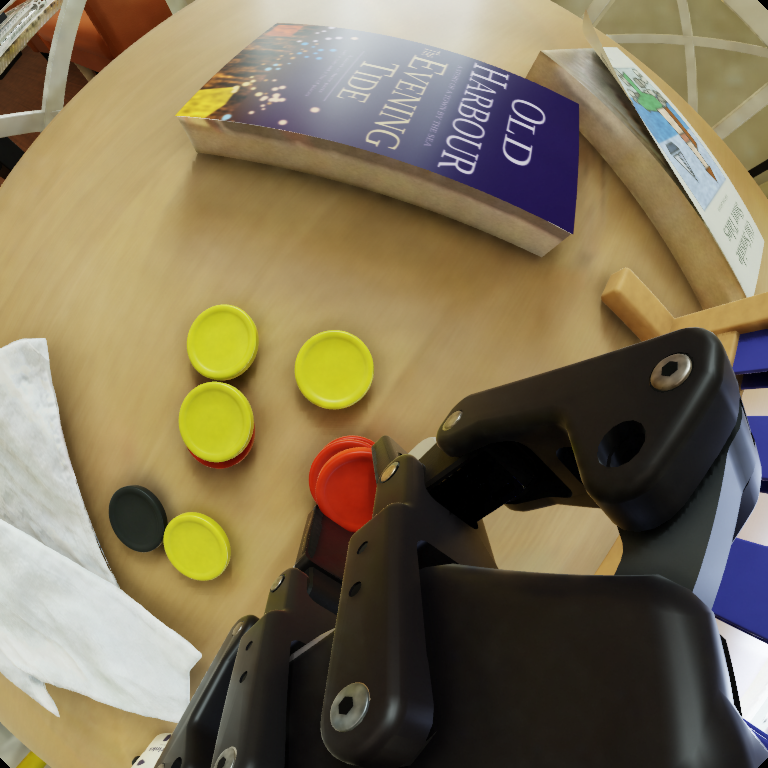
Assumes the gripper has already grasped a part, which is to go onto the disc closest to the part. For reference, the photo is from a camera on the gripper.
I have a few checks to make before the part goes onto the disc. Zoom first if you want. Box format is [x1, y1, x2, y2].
[280, 380, 460, 560]
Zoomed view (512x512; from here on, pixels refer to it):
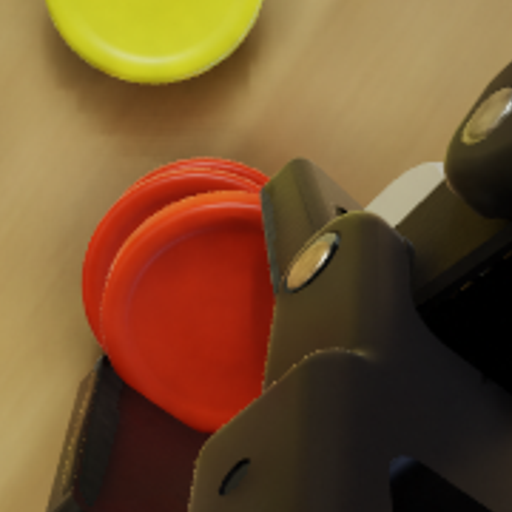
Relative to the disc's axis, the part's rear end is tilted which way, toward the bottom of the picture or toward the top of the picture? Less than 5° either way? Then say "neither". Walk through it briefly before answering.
Leading end at (230, 308)
10 mm back along its center line: (232, 341)
If it were straight, that would be at (233, 327)
The difference has a component of 15.0 px toward the bottom of the picture
At about 8.19 px/mm, that's 15.0 / 8.19 = 1.8 mm
Its rear end leans asin(1.8 / 10) = 10° that way, so its leading end points toward the top of the picture
So: down
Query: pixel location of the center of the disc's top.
(198, 288)
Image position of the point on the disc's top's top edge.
(197, 170)
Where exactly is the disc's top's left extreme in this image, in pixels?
(79, 287)
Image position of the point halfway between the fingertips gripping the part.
(243, 319)
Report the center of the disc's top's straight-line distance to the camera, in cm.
14.2 cm
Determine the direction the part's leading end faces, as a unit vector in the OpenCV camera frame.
[-0.08, -0.12, 0.99]
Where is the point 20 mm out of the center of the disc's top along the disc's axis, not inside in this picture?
(199, 323)
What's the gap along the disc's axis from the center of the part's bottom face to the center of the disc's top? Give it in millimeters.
Unclear from nearly end-on: probably 0 to 15 mm. A side view would settle it.
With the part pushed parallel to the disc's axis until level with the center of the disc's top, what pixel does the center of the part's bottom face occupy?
(228, 294)
